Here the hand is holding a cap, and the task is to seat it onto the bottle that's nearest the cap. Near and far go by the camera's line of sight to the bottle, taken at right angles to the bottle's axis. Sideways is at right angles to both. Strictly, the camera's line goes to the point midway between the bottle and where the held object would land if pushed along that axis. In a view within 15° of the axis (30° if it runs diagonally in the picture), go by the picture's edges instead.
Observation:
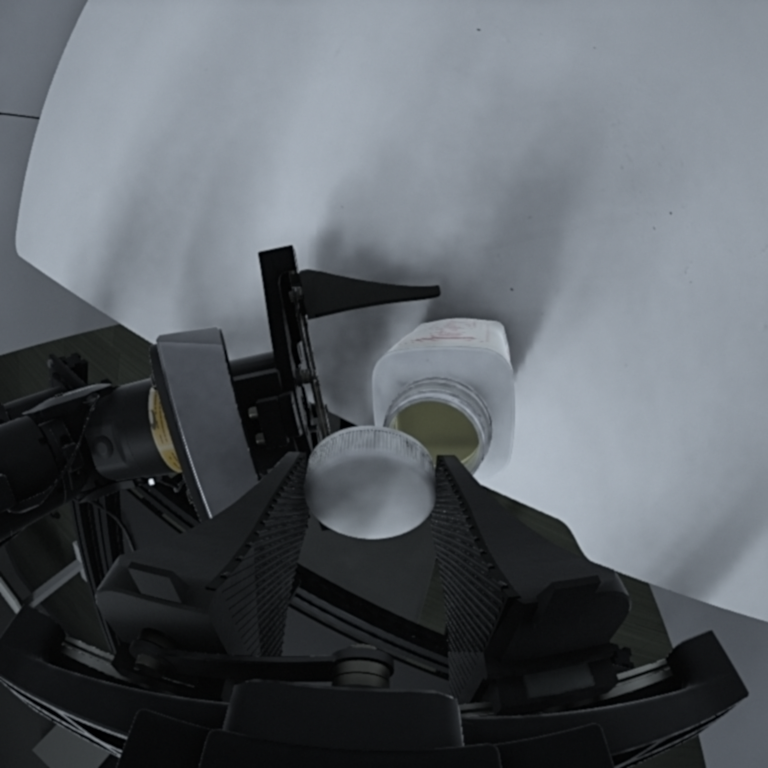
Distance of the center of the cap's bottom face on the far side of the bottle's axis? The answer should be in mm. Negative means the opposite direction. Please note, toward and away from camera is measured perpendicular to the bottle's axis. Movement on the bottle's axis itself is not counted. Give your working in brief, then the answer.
Leading end at (371, 475), bottle at (431, 446)
Gap along the axis ≈ 16.3 mm
Pushed straight on, it lands at (385, 452)
Its miss has a component of 26.1 px to the far side
Scale that way ≈ 2.56 px/mm
Offset = 26.1 / 2.56 = 10.2 mm
Answer: 10.2

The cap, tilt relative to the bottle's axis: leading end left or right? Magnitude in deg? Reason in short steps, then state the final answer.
Leading end at (371, 475)
10 mm back along its center line: (370, 498)
If it were straight, that would be at (360, 491)
The difference has a component of 11.4 px right
At about 3.41 px/mm, that's 11.4 / 3.41 = 3.3 mm
Its back end leans asin(3.3 / 10) = 19° that way, so its leading end points left
Answer: 19° left

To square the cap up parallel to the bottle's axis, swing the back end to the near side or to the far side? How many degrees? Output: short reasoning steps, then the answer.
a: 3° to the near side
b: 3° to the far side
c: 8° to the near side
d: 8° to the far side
Leading end at (371, 475)
10 mm back along its center line: (370, 498)
If it were straight, that would be at (360, 491)
The difference has a component of 3.7 px to the far side
At about 2.69 px/mm, that's 3.7 / 2.69 = 1.4 mm
Its back end leans asin(1.4 / 10) = 8° that way, so its leading end points to the near side
Answer: c

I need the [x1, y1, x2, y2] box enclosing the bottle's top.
[381, 396, 484, 491]

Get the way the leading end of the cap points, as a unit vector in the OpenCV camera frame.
[0.00, -0.52, 0.85]

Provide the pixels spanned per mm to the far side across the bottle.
2.7

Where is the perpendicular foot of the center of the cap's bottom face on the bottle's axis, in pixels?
(423, 469)
